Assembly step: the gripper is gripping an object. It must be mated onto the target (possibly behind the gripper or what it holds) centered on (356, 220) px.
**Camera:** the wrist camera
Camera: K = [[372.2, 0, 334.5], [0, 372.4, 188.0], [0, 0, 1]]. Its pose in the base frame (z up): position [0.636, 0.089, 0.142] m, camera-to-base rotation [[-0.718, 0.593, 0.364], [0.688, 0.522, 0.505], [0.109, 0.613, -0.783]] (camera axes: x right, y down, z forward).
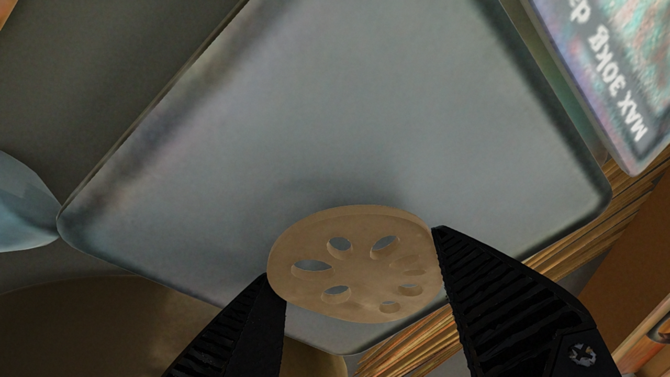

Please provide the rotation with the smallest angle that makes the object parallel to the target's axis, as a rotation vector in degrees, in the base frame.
[1, -7, 0]
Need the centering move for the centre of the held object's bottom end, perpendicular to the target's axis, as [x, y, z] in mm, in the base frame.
[-6.9, -6.7, 0.0]
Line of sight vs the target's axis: 44 degrees
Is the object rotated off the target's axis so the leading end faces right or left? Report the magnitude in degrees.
Right, 6 degrees
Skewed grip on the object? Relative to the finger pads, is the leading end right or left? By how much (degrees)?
Left, 2 degrees
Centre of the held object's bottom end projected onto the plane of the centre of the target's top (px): x=354, y=238
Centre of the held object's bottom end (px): x=361, y=269
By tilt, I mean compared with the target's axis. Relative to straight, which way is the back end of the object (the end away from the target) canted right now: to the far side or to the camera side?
Far side
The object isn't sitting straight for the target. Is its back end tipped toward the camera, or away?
Away
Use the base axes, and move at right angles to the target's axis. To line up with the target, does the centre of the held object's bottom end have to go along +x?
No
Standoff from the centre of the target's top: 15.4 mm
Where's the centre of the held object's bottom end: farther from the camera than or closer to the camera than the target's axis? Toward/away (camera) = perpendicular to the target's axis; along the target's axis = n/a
Farther
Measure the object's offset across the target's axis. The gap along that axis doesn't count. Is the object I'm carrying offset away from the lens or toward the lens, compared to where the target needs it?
It's offset away from the lens.
